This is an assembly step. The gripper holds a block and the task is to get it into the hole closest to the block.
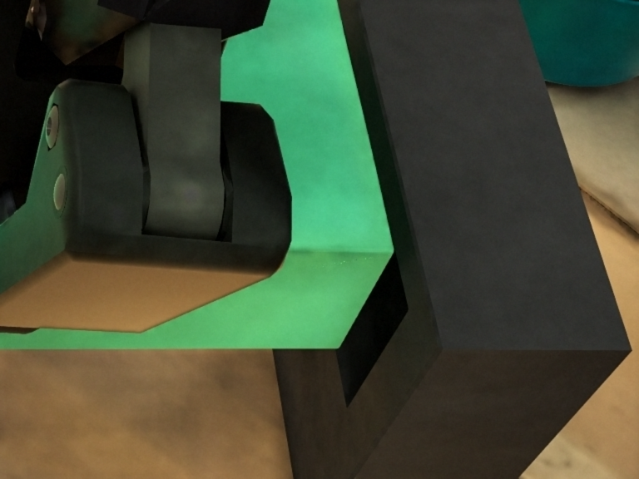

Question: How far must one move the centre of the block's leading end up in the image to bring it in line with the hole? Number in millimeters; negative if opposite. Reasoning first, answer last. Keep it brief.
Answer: Leading end at (336, 153), hole at (344, 211)
Gap along the axis ≈ 9.8 mm
Pushed straight in, it lands at (379, 156)
Its miss has a component of 56.5 px up in the image
Scale that way ≈ 4.51 px/mm
Offset = 56.5 / 4.51 = 12.5 mm
Answer: -12.5
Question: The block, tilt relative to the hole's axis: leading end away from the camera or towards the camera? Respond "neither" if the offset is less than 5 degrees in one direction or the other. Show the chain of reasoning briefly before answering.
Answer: Leading end at (336, 153)
10 mm back along its center line: (291, 151)
If it were straight, that would be at (291, 151)
The difference has a component of 0.1 px away from the camera
At about 1.43 px/mm, that's 0.1 / 1.43 = 0.1 mm
Its back end leans asin(0.1 / 10) = 1° that way, so its leading end points towards the camera
Answer: neither
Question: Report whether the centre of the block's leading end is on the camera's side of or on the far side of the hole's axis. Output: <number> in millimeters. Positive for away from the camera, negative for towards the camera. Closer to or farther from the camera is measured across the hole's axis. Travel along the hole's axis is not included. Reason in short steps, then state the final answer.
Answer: Leading end at (336, 153), hole at (344, 211)
Gap along the axis ≈ 9.8 mm
Pushed straight in, it lands at (379, 156)
Its miss has a component of 31.9 px towards the camera
Scale that way ≈ 1.57 px/mm
Offset = 31.9 / 1.57 = 20.3 mm
Answer: -20.3
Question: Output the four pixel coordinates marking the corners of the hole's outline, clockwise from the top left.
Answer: (342, 19), (408, 309), (346, 409), (293, 133)
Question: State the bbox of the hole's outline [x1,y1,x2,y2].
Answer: [293, 19, 408, 409]
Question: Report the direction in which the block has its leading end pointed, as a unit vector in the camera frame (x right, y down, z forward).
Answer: [0.95, 0.02, 0.31]
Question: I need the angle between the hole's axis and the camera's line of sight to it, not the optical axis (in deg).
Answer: 70 degrees
